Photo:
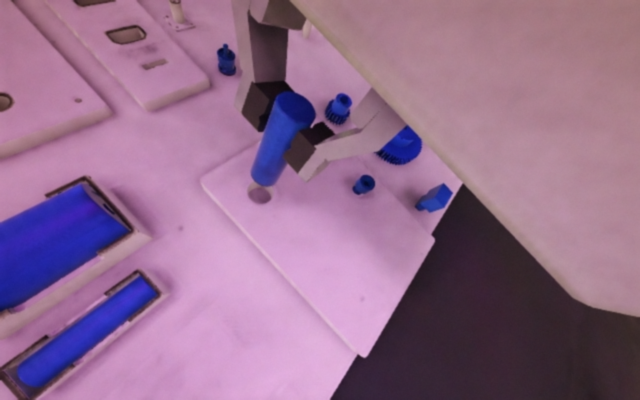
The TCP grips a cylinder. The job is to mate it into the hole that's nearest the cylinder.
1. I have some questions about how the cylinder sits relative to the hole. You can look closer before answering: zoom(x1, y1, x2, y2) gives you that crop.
zoom(200, 90, 360, 250)
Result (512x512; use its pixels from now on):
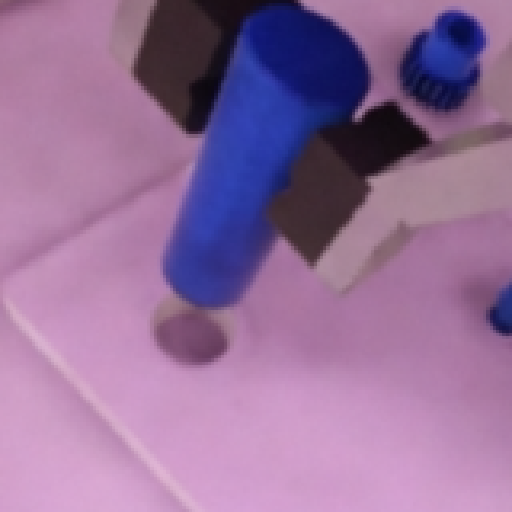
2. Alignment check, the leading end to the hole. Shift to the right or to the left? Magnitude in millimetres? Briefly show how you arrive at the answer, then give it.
Leading end at (207,269), hole at (194,325)
Gap along the axis ≈ 26.0 mm
Pushed straight in, it lands at (196,323)
Its miss has a component of 0.9 px to the right
Scale that way ≈ 5.0 px/mm
Offset = 0.9 / 5.0 = 0.2 mm
Answer: left, 0.2 mm
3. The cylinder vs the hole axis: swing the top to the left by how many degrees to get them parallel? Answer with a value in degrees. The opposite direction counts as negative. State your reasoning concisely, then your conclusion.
Leading end at (207,269)
30 mm back along its center line: (260,158)
If it were straight, that would be at (228,173)
The difference has a component of 28.5 px to the right
At about 7.57 px/mm, that's 28.5 / 7.57 = 3.8 mm
Its top leans asin(3.8 / 30) = 7° that way, so its leading end points to the left
Answer: 7
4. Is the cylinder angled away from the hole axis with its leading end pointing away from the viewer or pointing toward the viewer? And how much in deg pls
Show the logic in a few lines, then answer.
If it were straight, the cylinder would be seen about 26° from end-on
It's seen about 35° from end-on
Its top leans 35 - 26 = 9° away from the viewer, so its leading end points toward the viewer
Answer: toward, 9°
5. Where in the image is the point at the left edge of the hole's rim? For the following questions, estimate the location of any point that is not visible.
(152,316)
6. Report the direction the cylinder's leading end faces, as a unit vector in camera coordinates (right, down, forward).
[-0.45, 0.42, 0.79]
